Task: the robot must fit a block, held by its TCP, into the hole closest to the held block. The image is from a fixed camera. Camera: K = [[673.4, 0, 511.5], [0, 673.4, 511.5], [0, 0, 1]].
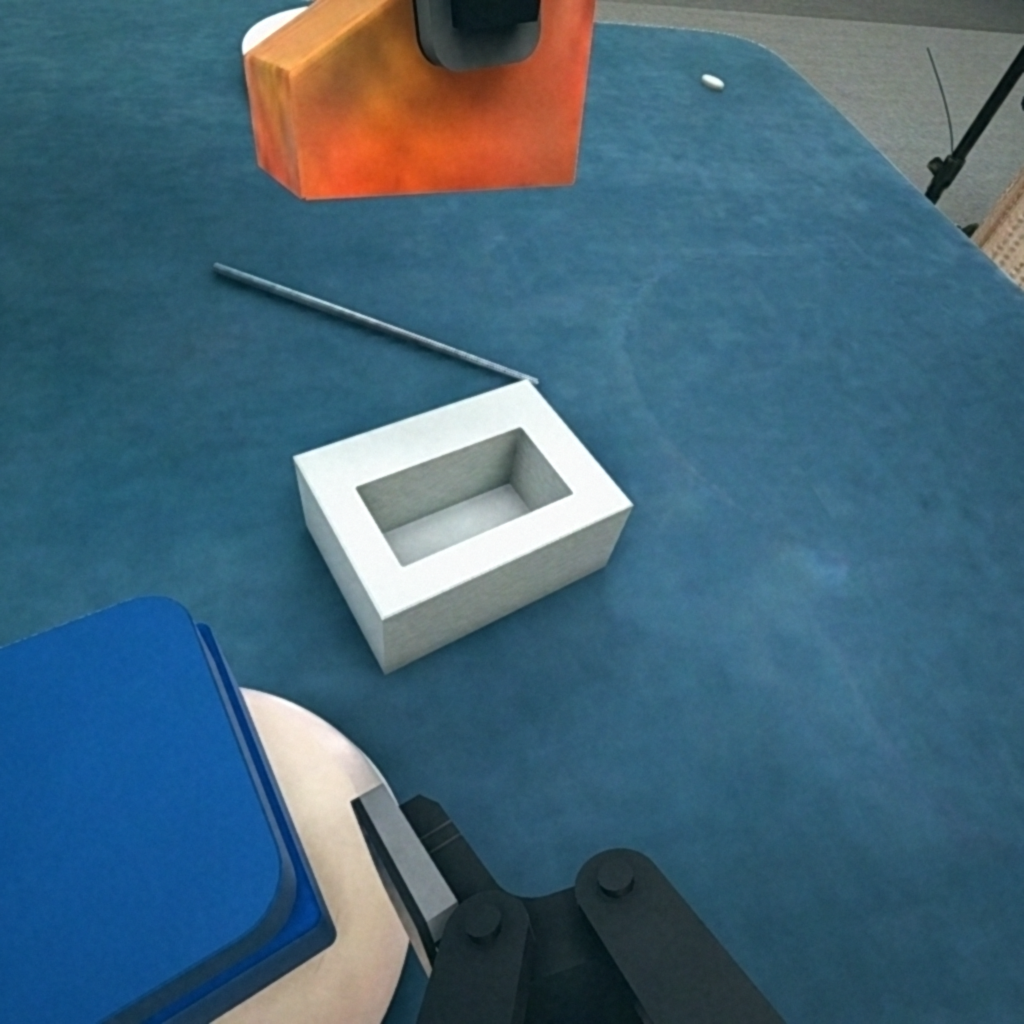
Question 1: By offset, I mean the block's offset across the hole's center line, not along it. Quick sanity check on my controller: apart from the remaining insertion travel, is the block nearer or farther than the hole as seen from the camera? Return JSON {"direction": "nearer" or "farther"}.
{"direction": "farther"}
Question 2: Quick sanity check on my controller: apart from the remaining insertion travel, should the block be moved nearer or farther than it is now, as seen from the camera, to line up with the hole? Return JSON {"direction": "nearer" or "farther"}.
{"direction": "nearer"}
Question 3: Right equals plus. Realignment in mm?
19 mm
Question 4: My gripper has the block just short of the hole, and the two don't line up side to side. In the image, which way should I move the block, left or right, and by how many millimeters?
Right, 19 mm
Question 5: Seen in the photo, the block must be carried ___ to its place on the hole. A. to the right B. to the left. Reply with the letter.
A
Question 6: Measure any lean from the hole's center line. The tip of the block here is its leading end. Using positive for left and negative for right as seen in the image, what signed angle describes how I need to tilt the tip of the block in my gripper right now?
2.9°
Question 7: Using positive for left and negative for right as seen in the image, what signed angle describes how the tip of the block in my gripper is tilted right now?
-2.9°
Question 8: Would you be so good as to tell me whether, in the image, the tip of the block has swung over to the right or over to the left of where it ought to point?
It has swung 2.9° over to the right.
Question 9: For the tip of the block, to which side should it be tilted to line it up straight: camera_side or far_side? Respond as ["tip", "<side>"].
["tip", "far_side"]
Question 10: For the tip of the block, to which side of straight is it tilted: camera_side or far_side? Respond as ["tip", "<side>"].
["tip", "camera_side"]
